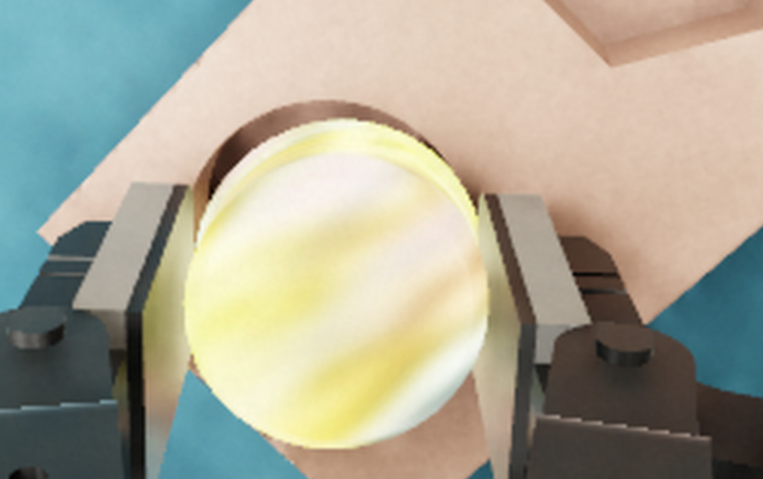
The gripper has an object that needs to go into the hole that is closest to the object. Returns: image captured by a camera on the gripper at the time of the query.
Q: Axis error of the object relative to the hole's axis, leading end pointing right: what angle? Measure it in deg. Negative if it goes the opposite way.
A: -3

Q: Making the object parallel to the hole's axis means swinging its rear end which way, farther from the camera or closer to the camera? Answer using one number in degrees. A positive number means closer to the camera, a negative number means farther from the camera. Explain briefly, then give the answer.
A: If it were straight, the object would be seen about 22° from end-on
It's seen about 14° from end-on
Its rear end leans 22 - 14 = 8° closer to the camera, so its leading end points farther from the camera
Answer: -8

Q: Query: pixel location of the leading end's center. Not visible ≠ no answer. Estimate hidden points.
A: (337, 258)

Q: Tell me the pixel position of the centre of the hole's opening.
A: (325, 240)

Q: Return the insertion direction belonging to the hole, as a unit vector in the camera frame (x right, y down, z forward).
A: [0.12, -0.29, 0.95]

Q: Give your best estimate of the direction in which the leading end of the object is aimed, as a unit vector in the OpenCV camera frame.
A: [0.01, -0.17, 0.99]

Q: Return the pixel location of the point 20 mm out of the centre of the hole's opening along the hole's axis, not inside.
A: (300, 301)

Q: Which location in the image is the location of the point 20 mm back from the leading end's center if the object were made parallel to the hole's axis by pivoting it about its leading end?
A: (314, 322)

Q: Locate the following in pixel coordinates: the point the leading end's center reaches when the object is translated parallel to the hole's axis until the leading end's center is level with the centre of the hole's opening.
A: (341, 247)
